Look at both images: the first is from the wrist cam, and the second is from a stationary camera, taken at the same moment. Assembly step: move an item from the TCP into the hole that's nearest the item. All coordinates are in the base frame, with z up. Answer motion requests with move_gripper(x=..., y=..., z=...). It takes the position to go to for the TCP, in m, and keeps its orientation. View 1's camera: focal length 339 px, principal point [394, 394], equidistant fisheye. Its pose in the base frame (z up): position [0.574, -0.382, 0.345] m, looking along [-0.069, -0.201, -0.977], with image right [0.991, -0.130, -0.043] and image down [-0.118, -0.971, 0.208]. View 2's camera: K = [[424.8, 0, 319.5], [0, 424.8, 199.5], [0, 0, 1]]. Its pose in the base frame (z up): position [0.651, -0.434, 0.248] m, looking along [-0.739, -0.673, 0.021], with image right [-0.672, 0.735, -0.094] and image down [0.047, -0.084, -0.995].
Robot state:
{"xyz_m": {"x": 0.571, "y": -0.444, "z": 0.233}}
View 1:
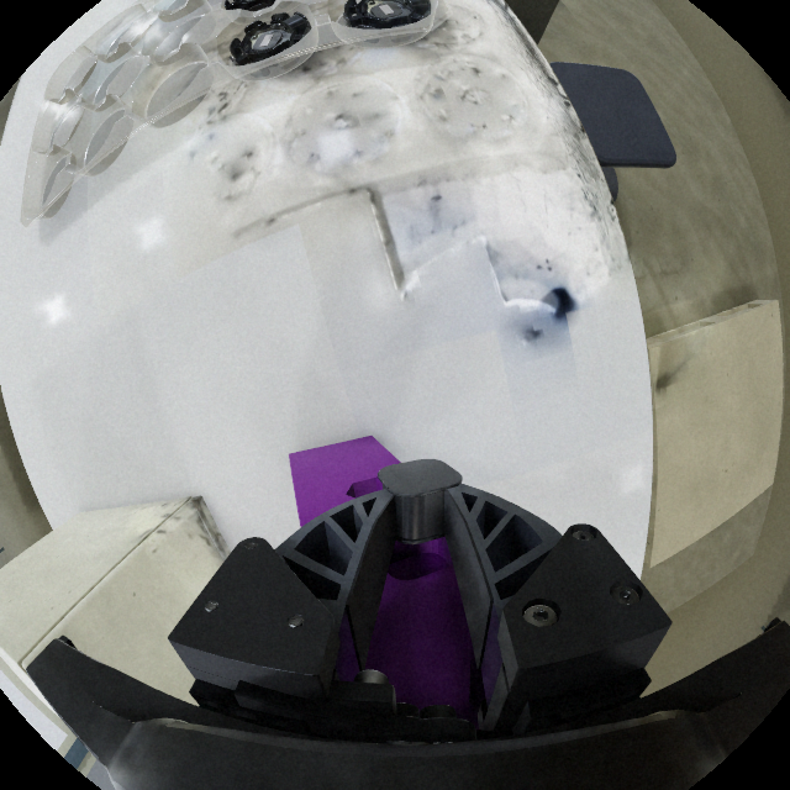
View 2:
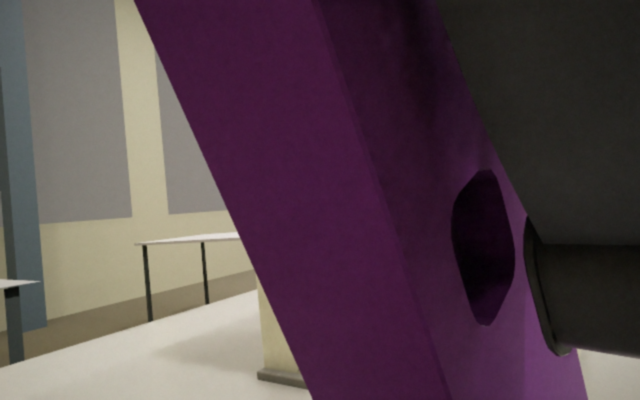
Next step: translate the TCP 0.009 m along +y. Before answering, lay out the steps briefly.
Now at {"x": 0.571, "y": -0.444, "z": 0.233}
Move by {"x": 0.000, "y": 0.009, "z": 0.000}
x: 0.571 + 0.000 = 0.571
y: -0.444 + 0.009 = -0.435
z: 0.233 + 0.000 = 0.233
Final answer: move_gripper(x=0.571, y=-0.435, z=0.233)
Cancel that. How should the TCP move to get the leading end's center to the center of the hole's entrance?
move_gripper(x=0.568, y=-0.456, z=0.236)
